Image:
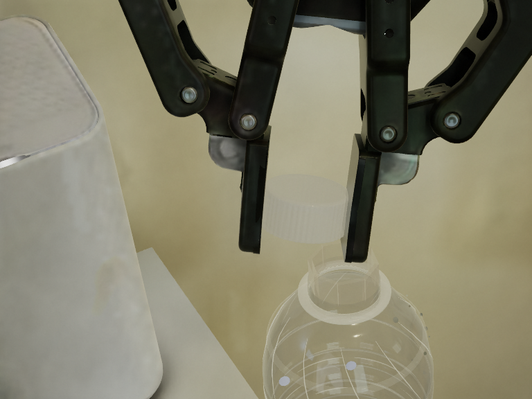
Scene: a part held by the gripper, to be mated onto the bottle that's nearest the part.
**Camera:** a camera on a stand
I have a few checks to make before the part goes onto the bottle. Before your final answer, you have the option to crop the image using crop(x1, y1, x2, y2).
crop(210, 100, 460, 350)
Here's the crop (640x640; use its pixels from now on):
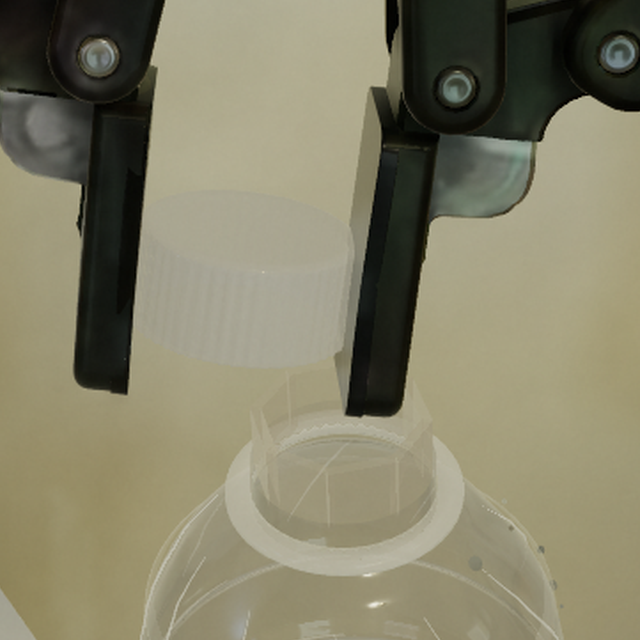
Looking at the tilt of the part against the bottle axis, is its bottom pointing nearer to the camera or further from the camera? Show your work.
If it were straight, the part would be seen about 53° from end-on
It's seen about 67° from end-on
Its tail end leans 67 - 53 = 14° further from the camera, so its bottom points nearer to the camera
=> nearer
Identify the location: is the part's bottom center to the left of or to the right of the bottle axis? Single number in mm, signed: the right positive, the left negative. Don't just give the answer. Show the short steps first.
Bottom at [237, 321], bottle at [340, 414]
Gap along the axis ≈ 11.4 mm
Pushed straight on, it lands at [242, 389]
Its miss has a component of 96.6 px to the left
Scale that way ≈ 7.58 px/mm
Offset = 96.6 / 7.58 = 12.7 mm
=> -12.7
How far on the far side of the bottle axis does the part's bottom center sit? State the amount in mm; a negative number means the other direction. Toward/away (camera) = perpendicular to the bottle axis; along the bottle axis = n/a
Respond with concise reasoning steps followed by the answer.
Bottom at [237, 321], bottle at [340, 414]
Gap along the axis ≈ 11.4 mm
Pushed straight on, it lands at [242, 389]
Its miss has a component of 30.0 px further from the camera
Scale that way ≈ 4.85 px/mm
Offset = 30.0 / 4.85 = 6.2 mm
=> 6.2
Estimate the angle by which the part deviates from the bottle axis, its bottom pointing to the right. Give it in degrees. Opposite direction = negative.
-10
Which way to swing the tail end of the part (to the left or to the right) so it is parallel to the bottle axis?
left
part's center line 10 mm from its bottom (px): [246, 250]
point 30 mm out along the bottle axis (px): [333, 226]
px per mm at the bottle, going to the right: 7.7
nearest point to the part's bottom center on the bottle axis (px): [338, 345]
